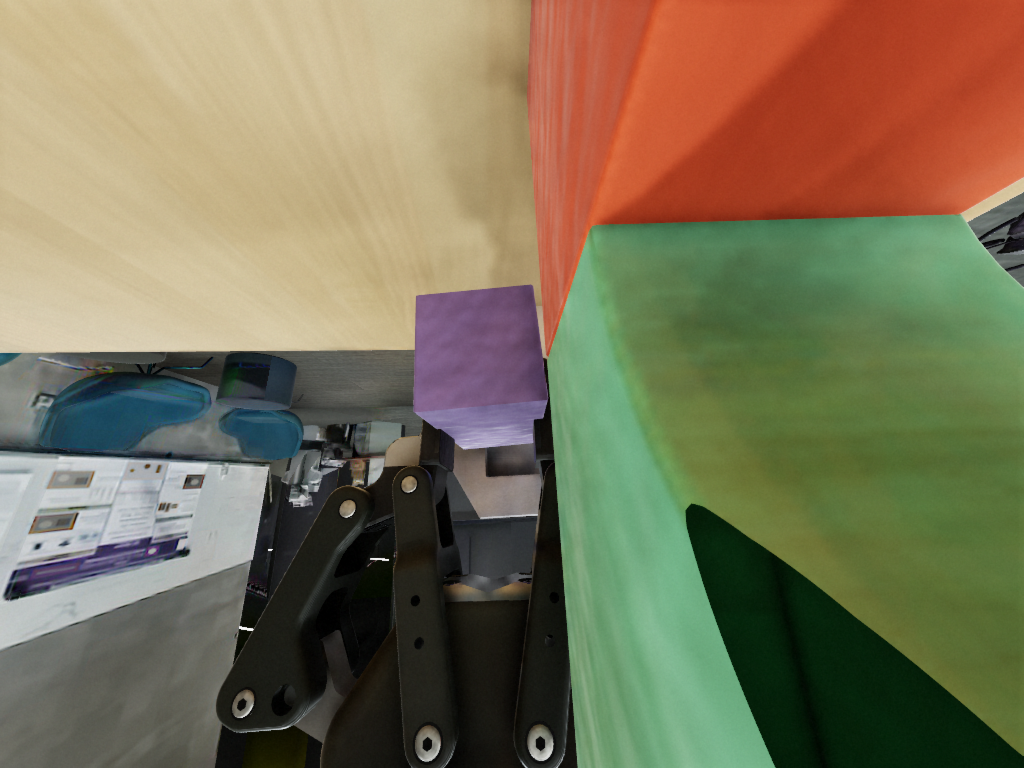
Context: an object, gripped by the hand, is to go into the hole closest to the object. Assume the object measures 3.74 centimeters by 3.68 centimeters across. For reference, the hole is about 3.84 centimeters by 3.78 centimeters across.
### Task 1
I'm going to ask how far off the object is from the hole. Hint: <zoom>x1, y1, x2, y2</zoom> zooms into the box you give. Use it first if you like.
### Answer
<zoom>380, 290, 610, 520</zoom>
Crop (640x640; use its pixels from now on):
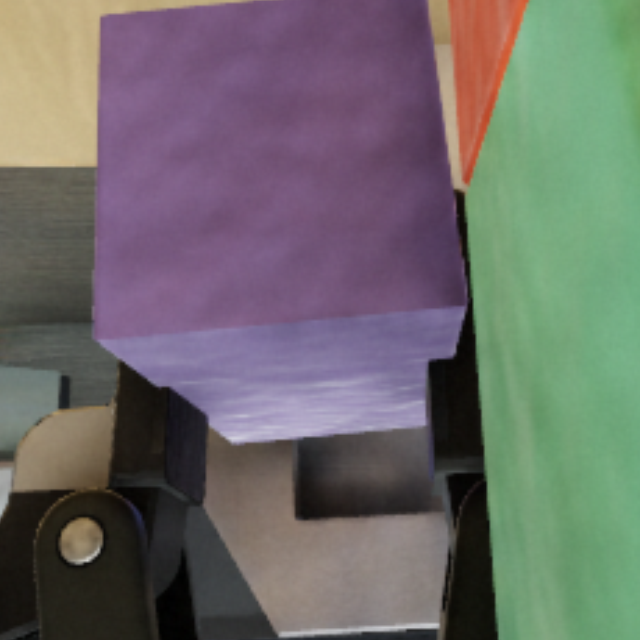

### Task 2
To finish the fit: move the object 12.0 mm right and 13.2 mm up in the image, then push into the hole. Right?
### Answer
No. That move goes the wrong way. Tilt the object's back end 3° down in the image, pivoting on its leading end. Move the object 12.0 mm right and 13.2 mm down in the image. Then slide it straight in.

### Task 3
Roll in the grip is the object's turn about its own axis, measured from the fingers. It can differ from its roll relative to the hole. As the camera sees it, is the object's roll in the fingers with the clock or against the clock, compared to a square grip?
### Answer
against the clock

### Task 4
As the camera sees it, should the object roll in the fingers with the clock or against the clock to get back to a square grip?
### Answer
with the clock

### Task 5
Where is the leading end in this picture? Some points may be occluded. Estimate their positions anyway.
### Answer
(326,332)

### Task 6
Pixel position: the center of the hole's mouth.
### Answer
(390,409)

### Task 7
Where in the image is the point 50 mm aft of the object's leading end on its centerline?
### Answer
(296,235)

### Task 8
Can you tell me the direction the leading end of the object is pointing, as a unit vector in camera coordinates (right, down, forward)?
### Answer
[0.03, 0.33, 0.94]

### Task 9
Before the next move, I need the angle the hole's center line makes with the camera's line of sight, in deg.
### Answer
7°

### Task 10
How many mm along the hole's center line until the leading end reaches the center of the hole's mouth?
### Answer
Can't tell exactly when looking along the axis: about 4 to 22 mm. A look from the side would settle it.

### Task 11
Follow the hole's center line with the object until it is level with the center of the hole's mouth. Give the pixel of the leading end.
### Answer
(328,340)

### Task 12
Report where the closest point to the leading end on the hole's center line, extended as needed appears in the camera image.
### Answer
(392,404)

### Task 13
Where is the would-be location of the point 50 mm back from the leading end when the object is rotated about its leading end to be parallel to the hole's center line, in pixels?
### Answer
(309,256)
